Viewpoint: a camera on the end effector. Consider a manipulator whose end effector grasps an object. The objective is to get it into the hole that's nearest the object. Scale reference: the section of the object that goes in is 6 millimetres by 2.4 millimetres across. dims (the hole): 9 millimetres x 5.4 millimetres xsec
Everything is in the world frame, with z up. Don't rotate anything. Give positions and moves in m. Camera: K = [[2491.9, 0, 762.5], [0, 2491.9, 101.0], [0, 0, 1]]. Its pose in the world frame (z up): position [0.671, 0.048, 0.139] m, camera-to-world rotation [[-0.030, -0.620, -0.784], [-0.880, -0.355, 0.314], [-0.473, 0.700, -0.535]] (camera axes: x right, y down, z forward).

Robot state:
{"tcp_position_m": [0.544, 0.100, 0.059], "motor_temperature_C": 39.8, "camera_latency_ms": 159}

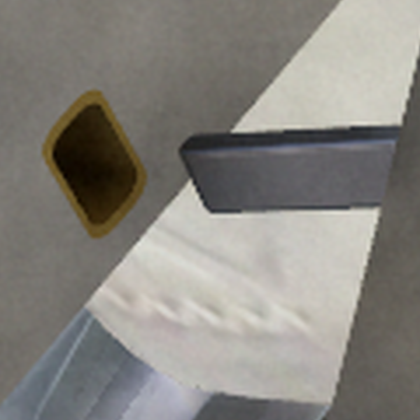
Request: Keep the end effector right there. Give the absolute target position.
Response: [0.544, 0.100, 0.059]

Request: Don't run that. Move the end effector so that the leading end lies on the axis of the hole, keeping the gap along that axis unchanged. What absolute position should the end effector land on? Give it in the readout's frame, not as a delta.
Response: [0.548, 0.101, 0.063]
